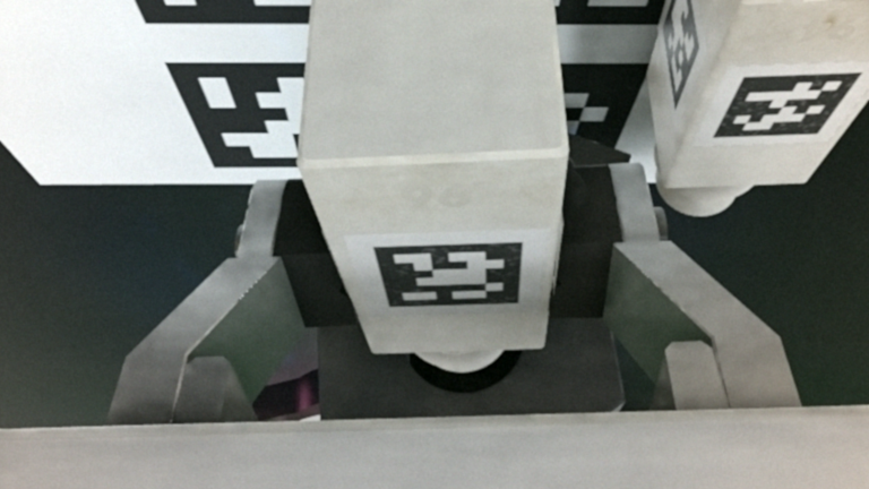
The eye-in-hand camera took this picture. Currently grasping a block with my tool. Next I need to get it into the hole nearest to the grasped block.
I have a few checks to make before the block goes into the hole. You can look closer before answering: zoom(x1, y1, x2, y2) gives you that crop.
zoom(290, 20, 690, 420)
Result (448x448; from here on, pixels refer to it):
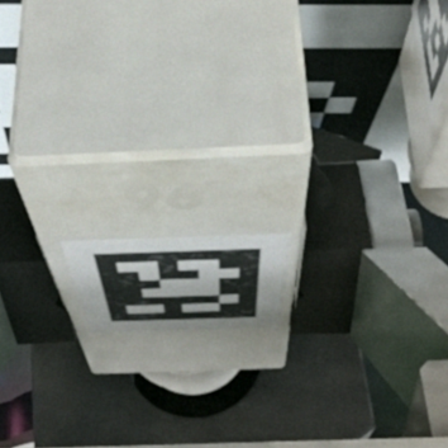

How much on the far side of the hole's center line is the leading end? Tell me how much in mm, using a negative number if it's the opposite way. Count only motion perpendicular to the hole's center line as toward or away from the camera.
0.1

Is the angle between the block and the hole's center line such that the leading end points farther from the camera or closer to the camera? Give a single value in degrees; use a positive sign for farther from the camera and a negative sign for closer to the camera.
-4.5

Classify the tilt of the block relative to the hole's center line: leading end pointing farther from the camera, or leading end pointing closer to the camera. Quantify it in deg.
Closer, 4.5°
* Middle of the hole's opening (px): [193, 349]
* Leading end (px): [193, 344]
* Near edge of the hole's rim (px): [201, 417]
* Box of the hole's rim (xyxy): [125, 285, 262, 417]
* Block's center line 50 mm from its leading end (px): [177, 206]
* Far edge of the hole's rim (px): [187, 285]
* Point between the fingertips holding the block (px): [178, 199]
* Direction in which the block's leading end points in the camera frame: [0.07, 0.47, 0.88]
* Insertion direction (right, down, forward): [0.06, 0.40, 0.91]
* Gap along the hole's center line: 3.0 mm
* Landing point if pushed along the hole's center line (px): [193, 349]
